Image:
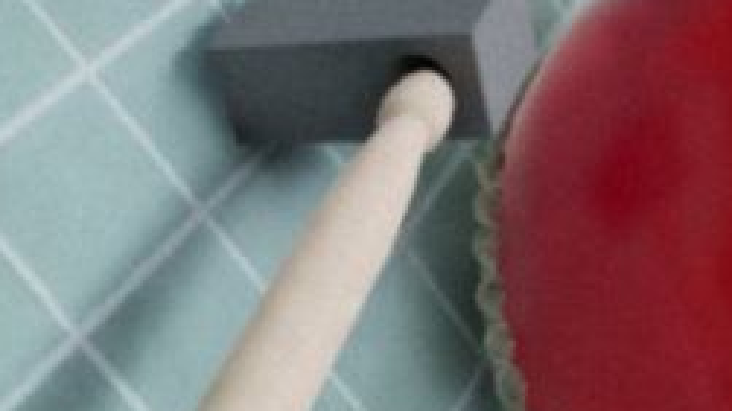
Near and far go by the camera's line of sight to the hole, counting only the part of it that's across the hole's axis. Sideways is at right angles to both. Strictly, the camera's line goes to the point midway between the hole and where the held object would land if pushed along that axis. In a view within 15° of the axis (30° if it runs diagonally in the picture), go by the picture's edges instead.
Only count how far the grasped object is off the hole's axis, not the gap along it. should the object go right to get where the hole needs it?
no

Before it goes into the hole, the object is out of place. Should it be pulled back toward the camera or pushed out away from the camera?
Pushed out
